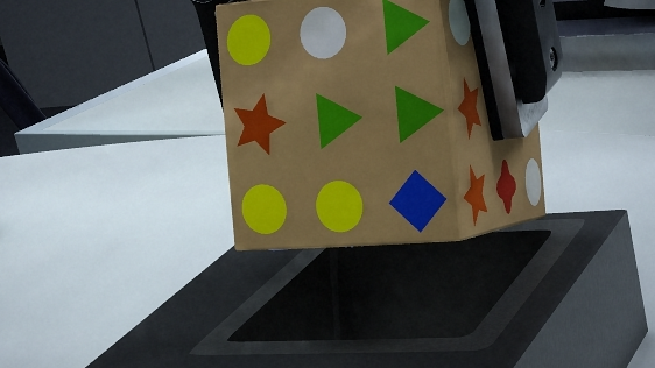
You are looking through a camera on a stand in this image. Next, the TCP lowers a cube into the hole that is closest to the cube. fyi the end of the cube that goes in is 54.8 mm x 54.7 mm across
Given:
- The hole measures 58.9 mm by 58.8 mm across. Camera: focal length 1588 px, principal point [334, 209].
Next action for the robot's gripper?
Swing the cube's back end 7° left and 15° towards the camera, pivoting on its bottom. Shift the cube 2.8 mm left. Then guide it straight in.
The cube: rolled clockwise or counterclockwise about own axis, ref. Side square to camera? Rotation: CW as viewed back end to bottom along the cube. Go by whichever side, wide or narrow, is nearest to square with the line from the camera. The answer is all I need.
Clockwise
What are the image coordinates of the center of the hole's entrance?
[394, 283]
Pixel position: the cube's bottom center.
[396, 236]
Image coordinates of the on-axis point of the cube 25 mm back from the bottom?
[386, 126]
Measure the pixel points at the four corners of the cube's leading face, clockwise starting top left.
[234, 256], [342, 231], [548, 217], [462, 243]
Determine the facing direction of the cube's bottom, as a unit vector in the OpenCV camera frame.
[0.10, 0.99, 0.05]
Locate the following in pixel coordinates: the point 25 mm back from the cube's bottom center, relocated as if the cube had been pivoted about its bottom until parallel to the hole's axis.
[373, 132]
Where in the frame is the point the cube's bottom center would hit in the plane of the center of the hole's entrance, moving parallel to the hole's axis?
[406, 280]
